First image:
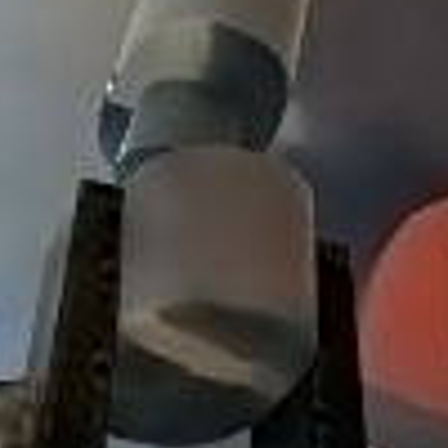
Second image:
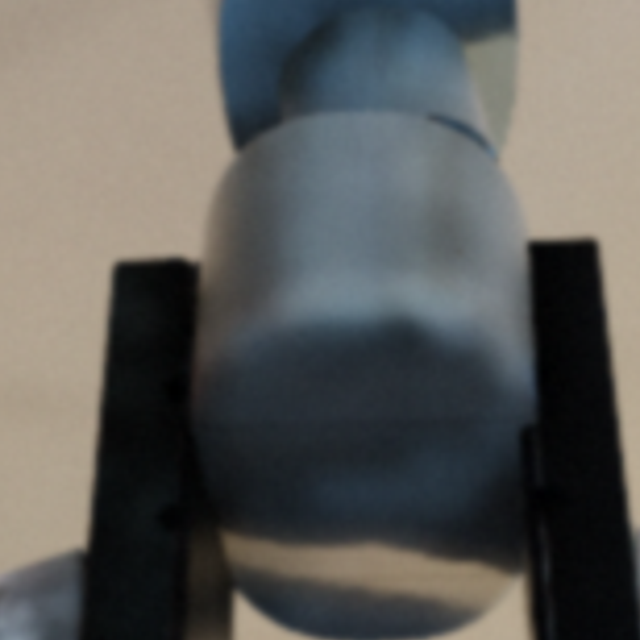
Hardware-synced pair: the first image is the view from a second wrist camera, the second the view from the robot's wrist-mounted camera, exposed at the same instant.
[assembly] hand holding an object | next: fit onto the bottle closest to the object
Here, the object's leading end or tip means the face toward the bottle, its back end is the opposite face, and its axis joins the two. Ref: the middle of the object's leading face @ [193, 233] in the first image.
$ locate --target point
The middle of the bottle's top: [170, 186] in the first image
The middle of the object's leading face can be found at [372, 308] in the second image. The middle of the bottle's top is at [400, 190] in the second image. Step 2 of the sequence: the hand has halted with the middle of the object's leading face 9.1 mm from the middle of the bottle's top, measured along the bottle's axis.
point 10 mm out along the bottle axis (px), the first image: [154, 242]
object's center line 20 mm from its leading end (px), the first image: [184, 380]
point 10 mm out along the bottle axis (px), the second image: [423, 275]
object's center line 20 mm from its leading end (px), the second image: [370, 498]
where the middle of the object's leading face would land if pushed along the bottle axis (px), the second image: [353, 232]
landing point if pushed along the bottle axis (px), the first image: [206, 182]
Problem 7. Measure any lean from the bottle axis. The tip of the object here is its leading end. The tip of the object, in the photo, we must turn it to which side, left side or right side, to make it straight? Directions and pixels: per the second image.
left
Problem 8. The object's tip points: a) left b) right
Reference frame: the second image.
b
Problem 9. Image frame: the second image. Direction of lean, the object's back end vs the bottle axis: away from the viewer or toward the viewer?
toward
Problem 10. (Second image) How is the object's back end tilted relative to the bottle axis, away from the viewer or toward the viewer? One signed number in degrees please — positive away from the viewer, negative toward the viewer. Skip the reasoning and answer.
-4.1
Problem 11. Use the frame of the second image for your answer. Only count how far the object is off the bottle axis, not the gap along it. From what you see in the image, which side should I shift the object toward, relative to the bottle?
The right
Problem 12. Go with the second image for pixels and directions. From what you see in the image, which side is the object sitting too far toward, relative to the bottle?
The left
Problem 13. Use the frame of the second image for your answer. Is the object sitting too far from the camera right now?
Yes
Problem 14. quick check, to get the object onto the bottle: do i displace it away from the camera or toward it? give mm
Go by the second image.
toward the camera, 3.8 mm
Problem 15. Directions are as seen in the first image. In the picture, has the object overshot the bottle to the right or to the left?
It has overshot to the right.
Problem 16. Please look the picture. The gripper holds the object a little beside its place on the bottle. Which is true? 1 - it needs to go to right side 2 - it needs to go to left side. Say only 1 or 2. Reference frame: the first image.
2
